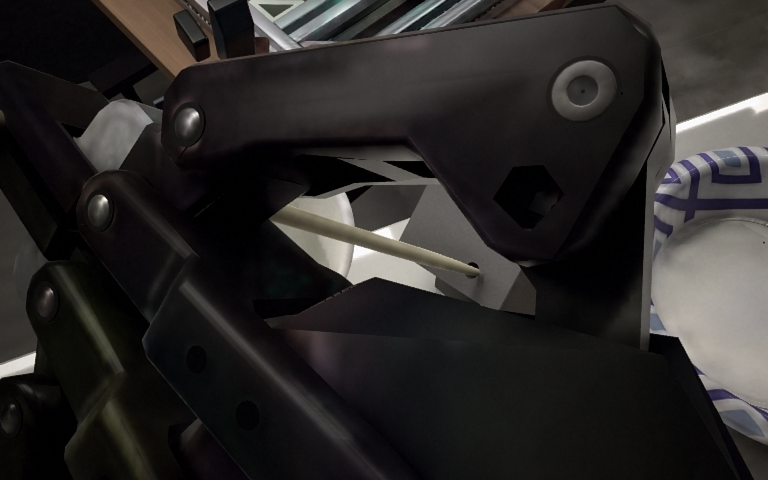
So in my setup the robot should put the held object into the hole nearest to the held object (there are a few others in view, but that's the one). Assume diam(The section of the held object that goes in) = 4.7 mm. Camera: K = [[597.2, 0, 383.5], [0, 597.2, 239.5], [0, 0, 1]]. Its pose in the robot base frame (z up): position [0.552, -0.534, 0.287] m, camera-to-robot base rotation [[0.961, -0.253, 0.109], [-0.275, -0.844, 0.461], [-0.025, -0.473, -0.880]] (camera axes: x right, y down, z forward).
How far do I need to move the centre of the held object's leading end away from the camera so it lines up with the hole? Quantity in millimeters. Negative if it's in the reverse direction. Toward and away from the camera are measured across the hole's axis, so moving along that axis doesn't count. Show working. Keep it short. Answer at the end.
Leading end at (477, 272), hole at (471, 270)
Gap along the axis ≈ 2.1 mm
Pushed straight in, it lands at (480, 273)
Its miss has a component of 9.0 px toward the camera
Scale that way ≈ 2.27 px/mm
Offset = 9.0 / 2.27 = 4.0 mm
Answer: 4.0
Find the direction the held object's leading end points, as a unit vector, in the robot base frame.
[0.61, 0.03, -0.79]
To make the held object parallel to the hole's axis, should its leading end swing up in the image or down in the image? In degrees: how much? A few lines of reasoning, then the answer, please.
Leading end at (477, 272)
50 mm back along its center line: (402, 249)
If it were straight, that would be at (403, 250)
The difference has a component of 1.1 px up in the image
At about 3.13 px/mm, that's 1.1 / 3.13 = 0.4 mm
Its rear end leans asin(0.4 / 50) = 0° that way
Answer: 0°
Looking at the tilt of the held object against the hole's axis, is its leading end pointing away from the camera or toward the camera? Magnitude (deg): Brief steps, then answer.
If it were straight, the held object would be seen about 29° from end-on
It's seen about 30° from end-on
Its rear end leans 30 - 29 = 1° away from the camera, so its leading end points toward the camera
Answer: Toward, 1°
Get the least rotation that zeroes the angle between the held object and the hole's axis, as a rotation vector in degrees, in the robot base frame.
[0, 0, 0]
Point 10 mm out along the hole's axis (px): (458, 266)
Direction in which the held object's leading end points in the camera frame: [0.60, 0.19, 0.78]
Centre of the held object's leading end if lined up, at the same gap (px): (468, 269)
